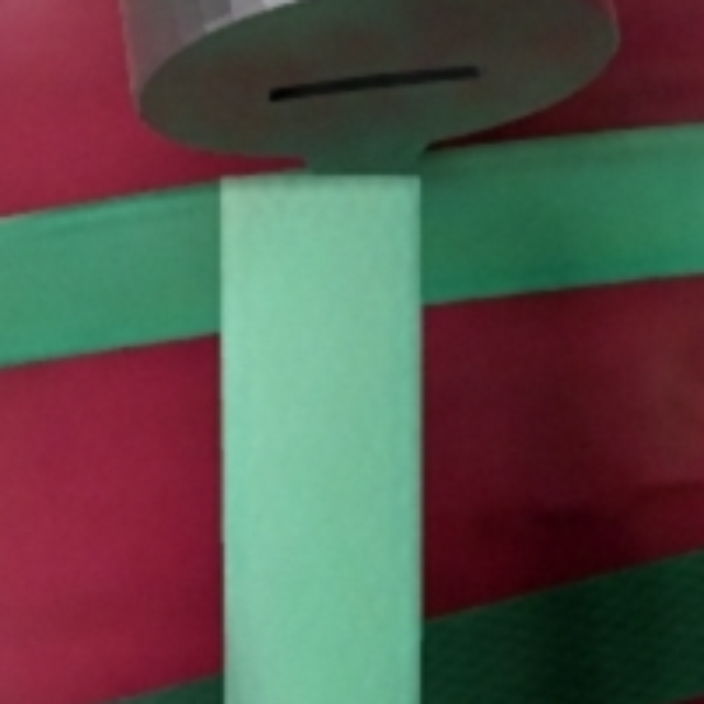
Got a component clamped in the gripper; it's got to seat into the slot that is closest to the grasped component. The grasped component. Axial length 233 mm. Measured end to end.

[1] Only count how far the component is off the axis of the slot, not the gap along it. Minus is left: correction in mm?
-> 6.0 mm
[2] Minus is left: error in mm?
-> -6.0 mm
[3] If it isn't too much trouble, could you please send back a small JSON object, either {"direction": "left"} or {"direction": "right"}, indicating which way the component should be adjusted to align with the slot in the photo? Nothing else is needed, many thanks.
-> {"direction": "right"}
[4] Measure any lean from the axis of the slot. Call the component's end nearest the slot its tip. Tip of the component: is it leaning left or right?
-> Right.
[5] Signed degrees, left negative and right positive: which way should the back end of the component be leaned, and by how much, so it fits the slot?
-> +7°
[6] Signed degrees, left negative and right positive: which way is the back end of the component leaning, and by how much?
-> -7°
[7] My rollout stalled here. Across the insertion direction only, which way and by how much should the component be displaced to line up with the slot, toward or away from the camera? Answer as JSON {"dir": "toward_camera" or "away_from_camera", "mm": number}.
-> {"dir": "away_from_camera", "mm": 3.8}
